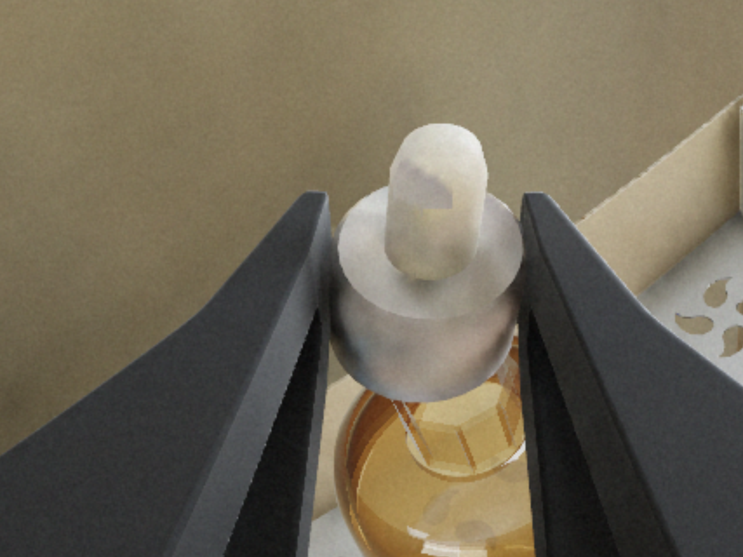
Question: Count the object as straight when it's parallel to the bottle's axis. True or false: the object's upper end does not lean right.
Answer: false
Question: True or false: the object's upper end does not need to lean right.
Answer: true
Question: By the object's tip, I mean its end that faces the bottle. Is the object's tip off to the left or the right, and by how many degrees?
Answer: The left, 11°
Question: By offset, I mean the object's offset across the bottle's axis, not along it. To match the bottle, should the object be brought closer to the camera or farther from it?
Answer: Farther
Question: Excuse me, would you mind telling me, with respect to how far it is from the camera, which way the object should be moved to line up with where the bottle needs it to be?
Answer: Farther from the camera
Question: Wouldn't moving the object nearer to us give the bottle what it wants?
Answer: No
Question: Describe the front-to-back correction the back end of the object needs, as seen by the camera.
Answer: Leaning away from the camera
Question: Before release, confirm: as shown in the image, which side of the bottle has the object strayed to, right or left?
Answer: Left
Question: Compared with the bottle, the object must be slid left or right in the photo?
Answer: Right
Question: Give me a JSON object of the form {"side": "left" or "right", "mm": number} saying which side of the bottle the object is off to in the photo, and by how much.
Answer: {"side": "left", "mm": 1.5}
